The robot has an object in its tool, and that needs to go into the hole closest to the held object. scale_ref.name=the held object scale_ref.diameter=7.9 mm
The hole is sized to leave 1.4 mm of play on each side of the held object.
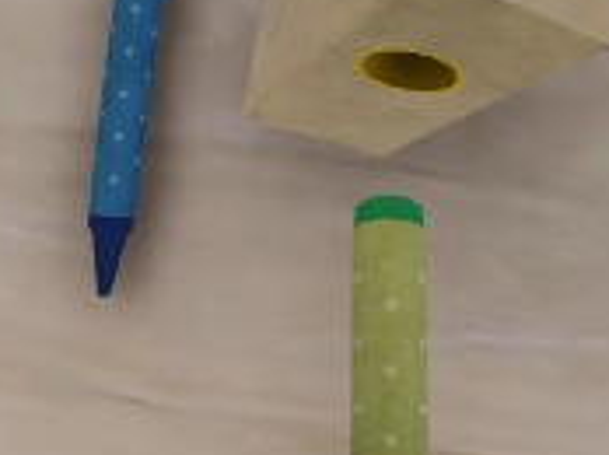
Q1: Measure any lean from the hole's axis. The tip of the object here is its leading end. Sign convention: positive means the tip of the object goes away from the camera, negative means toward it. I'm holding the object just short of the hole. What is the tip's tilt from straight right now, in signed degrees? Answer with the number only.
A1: 8

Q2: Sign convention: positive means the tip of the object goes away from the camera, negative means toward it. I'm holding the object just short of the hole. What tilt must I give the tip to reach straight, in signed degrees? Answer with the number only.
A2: -8

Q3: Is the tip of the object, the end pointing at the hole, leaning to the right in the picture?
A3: No

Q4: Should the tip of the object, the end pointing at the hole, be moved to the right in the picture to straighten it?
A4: Yes
